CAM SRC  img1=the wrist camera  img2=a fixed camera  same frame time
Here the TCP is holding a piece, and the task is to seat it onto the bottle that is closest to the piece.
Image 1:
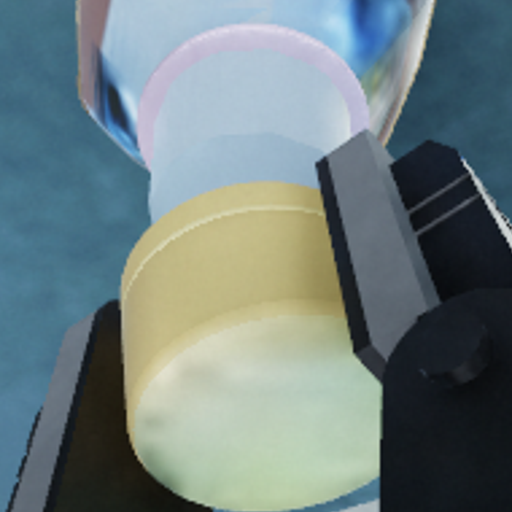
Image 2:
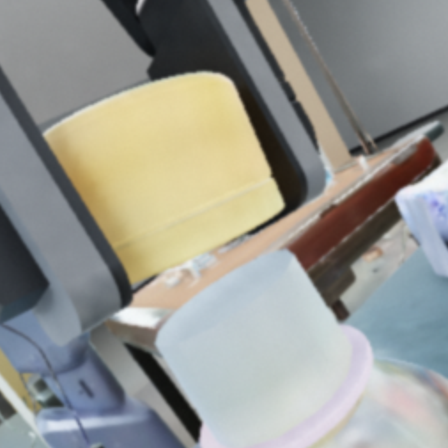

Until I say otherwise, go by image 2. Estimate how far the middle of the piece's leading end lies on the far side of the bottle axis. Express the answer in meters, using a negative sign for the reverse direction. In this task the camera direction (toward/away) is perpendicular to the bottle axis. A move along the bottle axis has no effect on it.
-0.003
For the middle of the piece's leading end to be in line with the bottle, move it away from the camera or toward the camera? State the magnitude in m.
away, 0.003 m
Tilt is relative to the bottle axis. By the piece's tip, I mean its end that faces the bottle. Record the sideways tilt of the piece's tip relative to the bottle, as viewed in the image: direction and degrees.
Left, 8.0°
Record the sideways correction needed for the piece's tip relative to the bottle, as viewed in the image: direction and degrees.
Right, 8.0°
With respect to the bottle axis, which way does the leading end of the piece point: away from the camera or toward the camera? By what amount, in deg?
toward, 0.7°
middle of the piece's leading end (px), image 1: (253, 288)
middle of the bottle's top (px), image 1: (253, 219)
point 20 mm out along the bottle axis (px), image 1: (251, 334)
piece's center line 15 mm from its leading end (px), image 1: (271, 382)
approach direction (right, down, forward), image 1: [0.03, -0.62, 0.78]
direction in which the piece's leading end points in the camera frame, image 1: [-0.10, -0.59, 0.80]
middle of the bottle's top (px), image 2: (224, 294)
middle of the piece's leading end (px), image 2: (191, 246)
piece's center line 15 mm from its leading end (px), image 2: (148, 156)
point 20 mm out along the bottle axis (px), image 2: (156, 190)
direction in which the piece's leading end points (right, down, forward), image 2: [0.39, 0.90, 0.18]
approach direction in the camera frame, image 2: [0.51, 0.83, 0.21]
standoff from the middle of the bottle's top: 0.010 m
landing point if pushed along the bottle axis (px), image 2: (224, 298)
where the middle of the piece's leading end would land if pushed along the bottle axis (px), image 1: (254, 235)
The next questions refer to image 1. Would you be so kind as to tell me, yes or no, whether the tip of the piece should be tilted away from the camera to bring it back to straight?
No
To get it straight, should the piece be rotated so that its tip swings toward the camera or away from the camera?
Toward the camera
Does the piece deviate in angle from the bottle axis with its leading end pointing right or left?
left
